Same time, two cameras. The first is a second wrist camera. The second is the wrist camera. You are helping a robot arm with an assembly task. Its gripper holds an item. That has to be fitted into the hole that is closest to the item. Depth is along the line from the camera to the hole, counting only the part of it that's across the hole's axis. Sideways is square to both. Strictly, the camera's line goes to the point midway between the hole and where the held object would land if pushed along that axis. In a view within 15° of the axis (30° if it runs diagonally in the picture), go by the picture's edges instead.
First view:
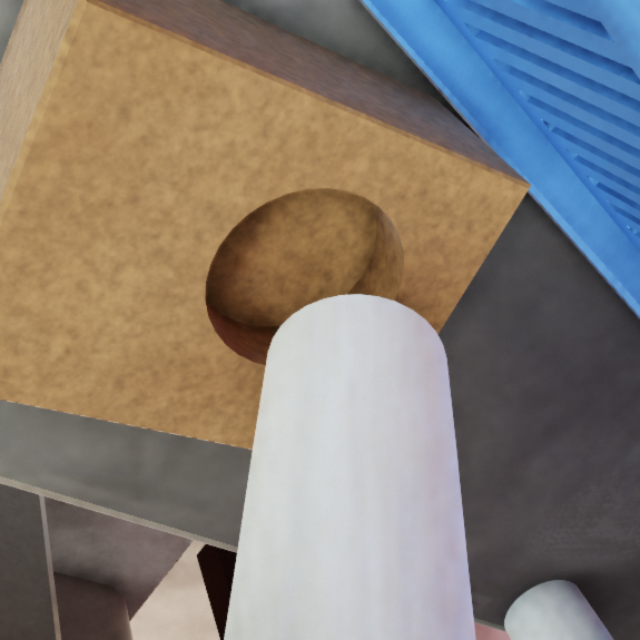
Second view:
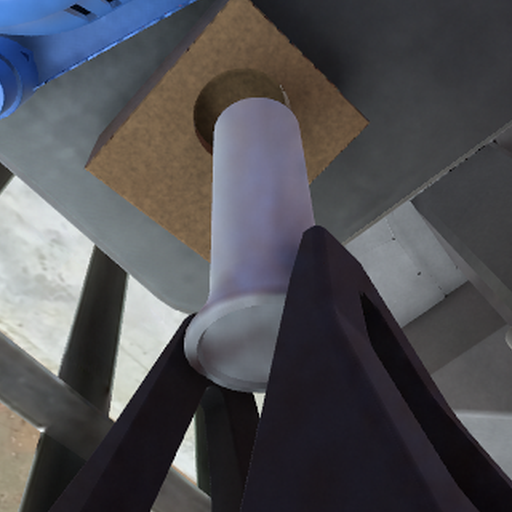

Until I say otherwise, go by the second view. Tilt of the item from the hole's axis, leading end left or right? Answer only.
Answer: Right
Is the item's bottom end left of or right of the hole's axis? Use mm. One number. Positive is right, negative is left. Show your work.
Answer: Leading end at [256, 133], hole at [242, 118]
Gap along the axis ≈ 17.2 mm
Pushed straight in, it lands at [249, 116]
Its miss has a component of 7.1 px right
Scale that way ≈ 3.51 px/mm
Offset = 7.1 / 3.51 = 2.0 mm
Answer: 2.0
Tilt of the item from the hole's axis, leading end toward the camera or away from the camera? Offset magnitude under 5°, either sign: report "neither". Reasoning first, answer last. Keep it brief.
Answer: Leading end at [256, 133]
50 mm back along its center line: [267, 281]
If it were straight, that would be at [288, 206]
The difference has a component of 68.8 px away from the camera
At about 4.66 px/mm, that's 68.8 / 4.66 = 14.8 mm
Its tail end leans asin(14.8 / 50) = 17° that way, so its leading end points toward the camera
Answer: Toward
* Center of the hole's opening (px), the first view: [307, 282]
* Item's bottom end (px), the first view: [356, 365]
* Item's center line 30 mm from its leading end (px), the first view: [351, 556]
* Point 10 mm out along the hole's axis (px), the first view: [330, 322]
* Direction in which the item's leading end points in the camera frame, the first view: [0.04, -0.58, 0.81]
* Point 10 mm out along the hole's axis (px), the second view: [246, 127]
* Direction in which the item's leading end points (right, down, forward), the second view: [-0.06, -0.70, 0.71]
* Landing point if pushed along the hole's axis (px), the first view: [314, 292]
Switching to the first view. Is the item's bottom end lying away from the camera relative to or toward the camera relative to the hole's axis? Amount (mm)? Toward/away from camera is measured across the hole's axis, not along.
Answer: Away, 2.1 mm
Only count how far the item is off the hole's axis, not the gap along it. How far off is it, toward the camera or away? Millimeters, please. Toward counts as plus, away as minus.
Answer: -2.1 mm
